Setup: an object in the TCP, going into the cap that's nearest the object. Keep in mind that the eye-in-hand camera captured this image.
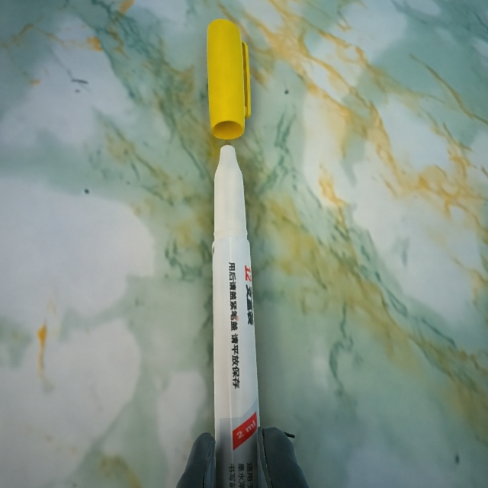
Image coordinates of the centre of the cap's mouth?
(227, 130)
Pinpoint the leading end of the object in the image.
(227, 142)
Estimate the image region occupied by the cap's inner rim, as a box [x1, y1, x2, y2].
[213, 121, 242, 139]
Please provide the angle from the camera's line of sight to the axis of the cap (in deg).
54°
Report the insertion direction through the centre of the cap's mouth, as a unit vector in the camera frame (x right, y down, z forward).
[-0.05, -0.93, 0.36]
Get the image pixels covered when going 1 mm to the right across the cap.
3.1
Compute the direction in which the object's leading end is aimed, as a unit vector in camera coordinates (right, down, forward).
[-0.04, -0.92, 0.38]
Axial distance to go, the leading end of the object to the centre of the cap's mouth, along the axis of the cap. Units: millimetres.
8.5 mm
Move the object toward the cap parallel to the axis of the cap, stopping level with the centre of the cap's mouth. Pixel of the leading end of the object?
(226, 118)
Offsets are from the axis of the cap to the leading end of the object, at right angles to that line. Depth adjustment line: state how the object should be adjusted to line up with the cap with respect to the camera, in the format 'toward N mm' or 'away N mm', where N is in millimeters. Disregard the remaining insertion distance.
away 6.1 mm
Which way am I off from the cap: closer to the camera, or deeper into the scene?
Closer to the camera.
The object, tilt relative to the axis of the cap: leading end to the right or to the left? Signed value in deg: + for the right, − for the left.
0
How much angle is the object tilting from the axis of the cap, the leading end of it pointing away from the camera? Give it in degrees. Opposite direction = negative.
+1
